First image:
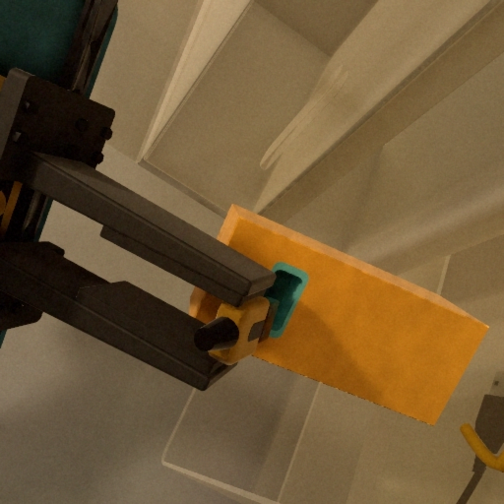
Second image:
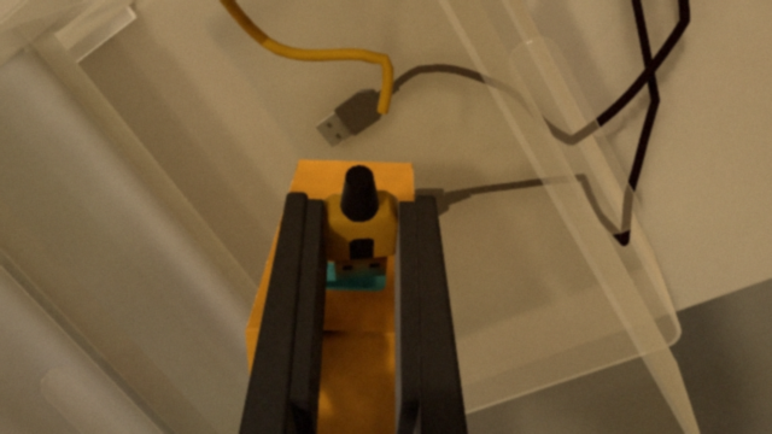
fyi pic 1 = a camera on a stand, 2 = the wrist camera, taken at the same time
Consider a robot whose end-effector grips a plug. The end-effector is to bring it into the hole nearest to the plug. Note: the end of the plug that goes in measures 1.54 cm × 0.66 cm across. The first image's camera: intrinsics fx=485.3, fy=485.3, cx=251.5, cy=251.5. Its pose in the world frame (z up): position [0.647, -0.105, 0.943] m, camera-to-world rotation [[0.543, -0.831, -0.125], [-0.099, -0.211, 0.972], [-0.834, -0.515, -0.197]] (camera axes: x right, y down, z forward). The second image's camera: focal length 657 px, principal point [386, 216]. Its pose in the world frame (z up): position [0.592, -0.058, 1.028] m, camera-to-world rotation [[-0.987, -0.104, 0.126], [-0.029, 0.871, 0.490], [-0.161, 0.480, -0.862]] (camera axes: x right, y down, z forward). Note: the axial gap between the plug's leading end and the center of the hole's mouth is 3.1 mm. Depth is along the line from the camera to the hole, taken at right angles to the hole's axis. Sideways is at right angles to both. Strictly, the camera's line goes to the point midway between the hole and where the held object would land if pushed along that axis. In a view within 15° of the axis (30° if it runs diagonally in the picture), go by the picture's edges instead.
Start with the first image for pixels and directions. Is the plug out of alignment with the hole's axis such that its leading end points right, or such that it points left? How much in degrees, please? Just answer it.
right, 21°

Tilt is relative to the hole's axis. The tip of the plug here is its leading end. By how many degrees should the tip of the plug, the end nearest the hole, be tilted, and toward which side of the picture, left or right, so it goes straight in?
21° to the left

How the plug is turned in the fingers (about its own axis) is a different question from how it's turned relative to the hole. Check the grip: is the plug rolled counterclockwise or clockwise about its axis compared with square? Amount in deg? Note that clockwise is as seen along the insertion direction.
counterclockwise, 7°

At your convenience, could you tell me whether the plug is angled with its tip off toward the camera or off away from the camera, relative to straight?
Away

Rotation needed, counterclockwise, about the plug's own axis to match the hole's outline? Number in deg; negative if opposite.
-8

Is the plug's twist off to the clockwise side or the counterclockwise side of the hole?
counterclockwise

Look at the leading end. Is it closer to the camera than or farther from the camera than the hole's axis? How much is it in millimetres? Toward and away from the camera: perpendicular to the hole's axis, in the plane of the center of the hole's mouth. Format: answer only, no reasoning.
farther, 2.3 mm

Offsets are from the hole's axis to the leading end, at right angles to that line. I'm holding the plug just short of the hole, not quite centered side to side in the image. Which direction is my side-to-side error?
Leftward.

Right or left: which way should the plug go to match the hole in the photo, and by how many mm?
Right, 4.9 mm
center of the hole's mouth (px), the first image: [277, 300]
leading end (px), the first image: [267, 317]
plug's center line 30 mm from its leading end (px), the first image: [222, 333]
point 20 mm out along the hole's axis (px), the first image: [289, 324]
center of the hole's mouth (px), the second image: [338, 275]
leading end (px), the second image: [360, 269]
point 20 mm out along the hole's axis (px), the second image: [338, 202]
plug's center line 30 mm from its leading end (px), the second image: [359, 202]
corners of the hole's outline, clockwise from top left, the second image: [303, 264], [377, 266], [376, 288], [298, 285]
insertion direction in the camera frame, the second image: [-0.03, 0.87, 0.49]
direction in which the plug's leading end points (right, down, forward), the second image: [-0.03, 0.50, 0.86]
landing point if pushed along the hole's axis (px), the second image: [360, 280]
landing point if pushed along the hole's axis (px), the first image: [265, 314]

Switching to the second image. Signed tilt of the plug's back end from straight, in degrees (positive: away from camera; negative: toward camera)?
-30°

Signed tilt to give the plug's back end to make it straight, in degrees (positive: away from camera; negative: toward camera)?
+30°

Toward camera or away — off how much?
1.9 mm toward the camera.

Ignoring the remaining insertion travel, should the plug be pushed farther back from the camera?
Yes.
